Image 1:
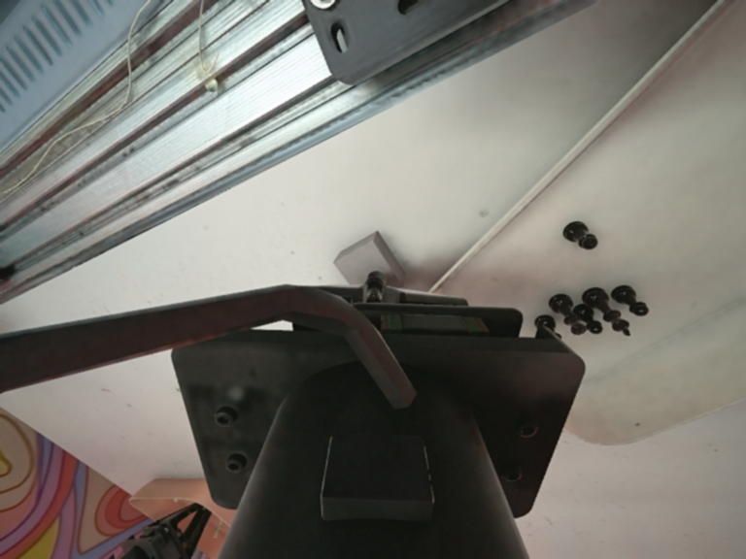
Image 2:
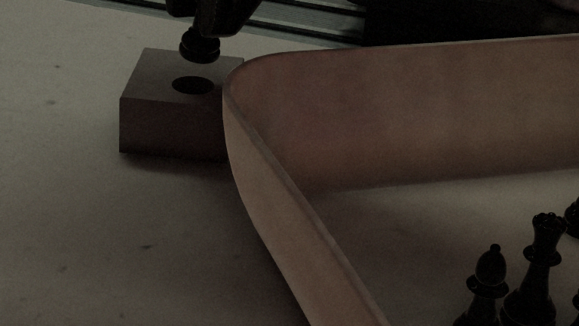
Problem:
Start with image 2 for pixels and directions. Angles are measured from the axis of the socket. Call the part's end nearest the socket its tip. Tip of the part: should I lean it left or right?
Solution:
Right.
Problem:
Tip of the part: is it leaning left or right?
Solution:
Left.
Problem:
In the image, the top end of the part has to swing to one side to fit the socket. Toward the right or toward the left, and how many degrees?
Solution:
Toward the left, 5.7°
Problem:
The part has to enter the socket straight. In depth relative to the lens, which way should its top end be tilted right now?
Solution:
Away from the lens
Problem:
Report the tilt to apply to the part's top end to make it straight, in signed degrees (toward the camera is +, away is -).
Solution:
-5.4°
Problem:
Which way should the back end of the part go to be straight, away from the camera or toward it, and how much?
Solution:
Away from the camera, 5.4 degrees.
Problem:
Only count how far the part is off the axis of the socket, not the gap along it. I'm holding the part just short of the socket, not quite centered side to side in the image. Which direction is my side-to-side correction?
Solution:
Leftward.
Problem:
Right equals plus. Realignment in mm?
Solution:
-1.3 mm
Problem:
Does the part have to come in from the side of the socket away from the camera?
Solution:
Yes
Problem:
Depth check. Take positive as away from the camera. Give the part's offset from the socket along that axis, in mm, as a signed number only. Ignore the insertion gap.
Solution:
+1.5
